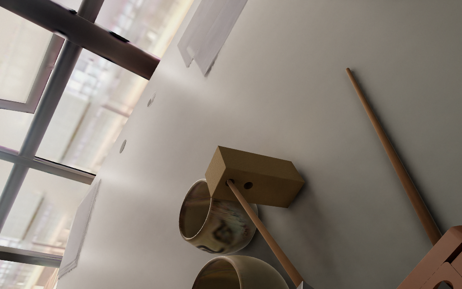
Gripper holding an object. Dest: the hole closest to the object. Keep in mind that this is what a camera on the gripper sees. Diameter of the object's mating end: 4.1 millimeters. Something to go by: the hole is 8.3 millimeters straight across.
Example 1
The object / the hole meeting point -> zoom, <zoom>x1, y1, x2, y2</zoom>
<zoom>170, 130, 270, 230</zoom>
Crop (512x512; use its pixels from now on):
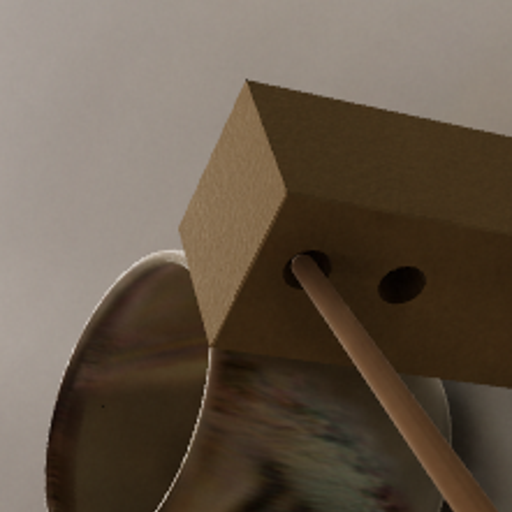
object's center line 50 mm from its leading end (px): (439, 459)
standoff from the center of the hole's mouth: 0 mm
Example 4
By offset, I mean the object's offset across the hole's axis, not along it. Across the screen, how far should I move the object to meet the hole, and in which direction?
1 mm to the right
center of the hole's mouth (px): (307, 270)
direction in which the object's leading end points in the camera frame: [-0.39, -0.44, 0.81]
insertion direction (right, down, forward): [-0.24, -0.56, 0.79]
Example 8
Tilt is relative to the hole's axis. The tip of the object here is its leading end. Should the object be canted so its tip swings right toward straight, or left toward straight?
Right
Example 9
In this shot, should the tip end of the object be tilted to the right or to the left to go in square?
It should be tilted to the right.
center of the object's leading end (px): (298, 259)
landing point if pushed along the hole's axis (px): (298, 258)
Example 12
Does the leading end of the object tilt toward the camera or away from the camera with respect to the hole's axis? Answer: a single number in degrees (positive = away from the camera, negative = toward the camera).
4
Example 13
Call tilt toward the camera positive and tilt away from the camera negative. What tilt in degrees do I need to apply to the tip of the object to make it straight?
+4°
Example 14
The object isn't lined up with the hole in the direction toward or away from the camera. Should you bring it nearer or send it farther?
Farther
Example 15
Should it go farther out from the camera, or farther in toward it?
Farther out from the camera, 3 mm.
